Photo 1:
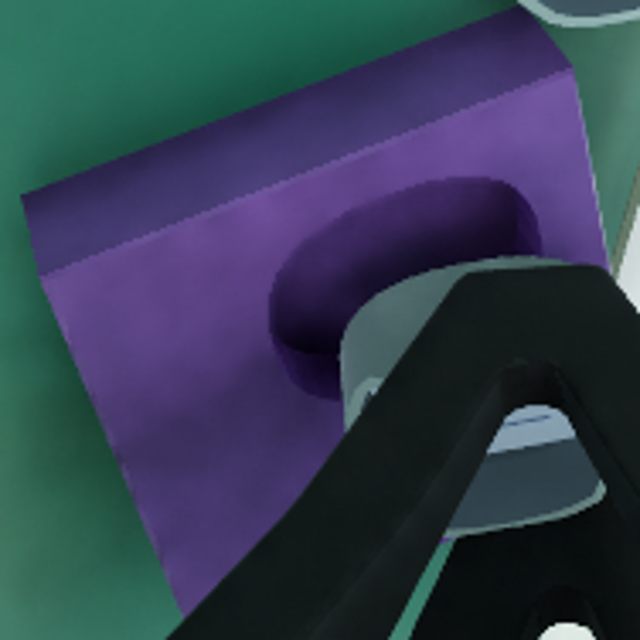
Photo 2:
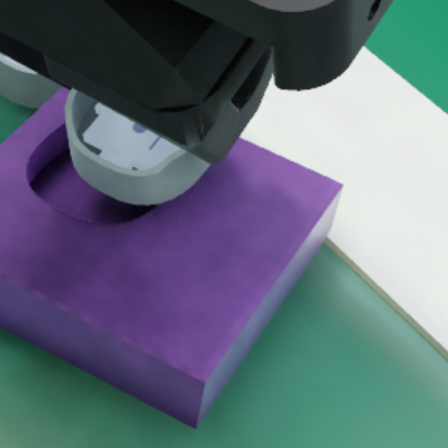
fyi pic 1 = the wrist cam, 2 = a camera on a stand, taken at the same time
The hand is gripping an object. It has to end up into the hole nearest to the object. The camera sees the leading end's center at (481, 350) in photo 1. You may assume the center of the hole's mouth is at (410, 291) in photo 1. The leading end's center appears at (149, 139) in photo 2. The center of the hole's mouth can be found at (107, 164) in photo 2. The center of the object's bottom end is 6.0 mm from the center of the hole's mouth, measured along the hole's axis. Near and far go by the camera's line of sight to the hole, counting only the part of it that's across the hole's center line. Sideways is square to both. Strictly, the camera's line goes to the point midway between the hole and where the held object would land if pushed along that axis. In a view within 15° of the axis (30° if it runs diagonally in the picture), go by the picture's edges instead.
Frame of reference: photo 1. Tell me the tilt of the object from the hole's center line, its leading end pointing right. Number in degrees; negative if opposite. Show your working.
Leading end at (481, 350)
10 mm back along its center line: (495, 426)
If it were straight, that would be at (519, 419)
The difference has a component of 24.3 px left
At about 10.36 px/mm, that's 24.3 / 10.36 = 2.3 mm
Its rear end leans asin(2.3 / 10) = 13° that way, so its leading end points right
Answer: 13
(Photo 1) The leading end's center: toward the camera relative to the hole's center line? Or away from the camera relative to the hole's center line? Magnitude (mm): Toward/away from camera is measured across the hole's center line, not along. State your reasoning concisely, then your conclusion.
Photo 1: leading end at (481, 350), hole at (410, 291)
Photo 2: leading end at (149, 139), hole at (107, 164)
Let g be the gap along the axis, d the offset away from photo 1's camera, and s the offset to the right in photo 1
s ≈ 3.5 mm
In photo 1 it looks 8.7 mm out along the axis: 0.7 g + 0.71 d - 0.01 s = 8.7
In photo 2 it looks 5.3 mm out along the axis: 0.73 g - 0.22 d + 0.65 s = 5.3
Solving: g = 6.1 mm, d = 6.3 mm
Answer: away, 6.3 mm
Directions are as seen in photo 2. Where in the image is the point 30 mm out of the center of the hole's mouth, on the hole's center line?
(118, 33)
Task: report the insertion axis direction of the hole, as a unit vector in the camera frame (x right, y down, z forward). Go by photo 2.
[-0.13, 0.68, 0.72]
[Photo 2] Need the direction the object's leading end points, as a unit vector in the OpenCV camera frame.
[-0.01, 0.53, 0.85]
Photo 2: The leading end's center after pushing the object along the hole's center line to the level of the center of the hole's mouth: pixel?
(146, 163)
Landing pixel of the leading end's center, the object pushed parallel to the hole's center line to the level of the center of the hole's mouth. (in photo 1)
(460, 313)
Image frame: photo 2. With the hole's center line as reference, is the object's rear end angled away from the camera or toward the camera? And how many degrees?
toward, 12°
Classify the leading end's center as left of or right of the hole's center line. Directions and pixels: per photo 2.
right
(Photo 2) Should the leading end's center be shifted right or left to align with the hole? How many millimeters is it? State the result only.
left, 7.2 mm
